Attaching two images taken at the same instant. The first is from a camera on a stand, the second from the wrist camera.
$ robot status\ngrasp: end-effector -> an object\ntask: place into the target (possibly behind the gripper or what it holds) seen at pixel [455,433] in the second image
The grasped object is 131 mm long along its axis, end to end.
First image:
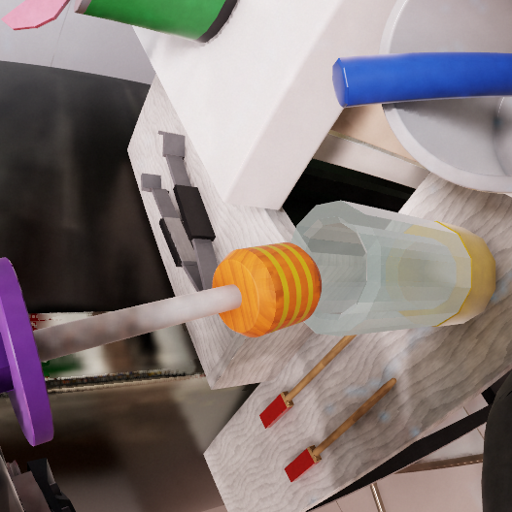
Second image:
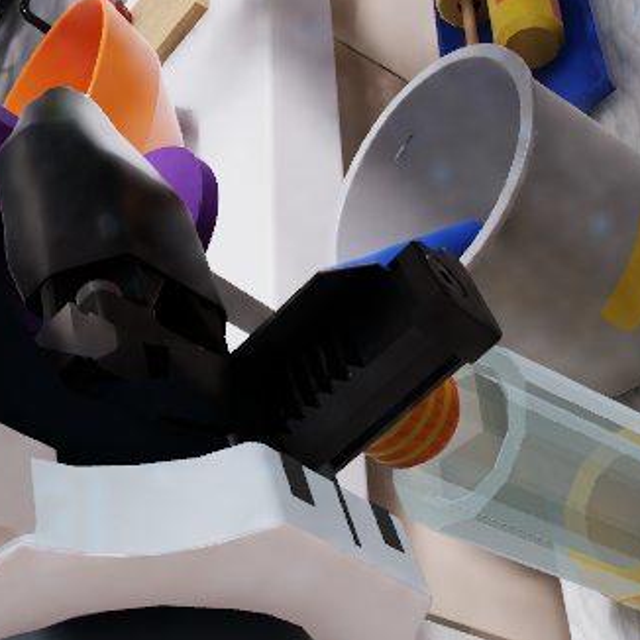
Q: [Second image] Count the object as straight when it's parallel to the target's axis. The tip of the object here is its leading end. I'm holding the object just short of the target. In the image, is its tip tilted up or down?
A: Down
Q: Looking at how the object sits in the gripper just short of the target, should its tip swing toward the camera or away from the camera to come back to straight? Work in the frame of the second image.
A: Its tip should swing 10° toward the camera.
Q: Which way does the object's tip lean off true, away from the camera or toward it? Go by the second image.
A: Away
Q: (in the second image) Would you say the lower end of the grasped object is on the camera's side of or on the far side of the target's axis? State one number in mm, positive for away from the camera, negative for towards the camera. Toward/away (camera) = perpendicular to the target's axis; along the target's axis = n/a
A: -4.6
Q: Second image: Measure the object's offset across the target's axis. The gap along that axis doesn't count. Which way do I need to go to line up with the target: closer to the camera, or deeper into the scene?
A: Deeper into the scene.
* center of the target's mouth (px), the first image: (328, 268)
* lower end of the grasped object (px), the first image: (296, 281)
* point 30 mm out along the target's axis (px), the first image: (255, 265)
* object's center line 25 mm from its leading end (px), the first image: (236, 295)
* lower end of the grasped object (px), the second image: (422, 421)
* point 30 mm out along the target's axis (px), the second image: (357, 391)
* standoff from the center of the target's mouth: 13.5 mm
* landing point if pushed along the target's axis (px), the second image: (465, 439)
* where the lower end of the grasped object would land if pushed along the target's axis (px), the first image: (326, 281)
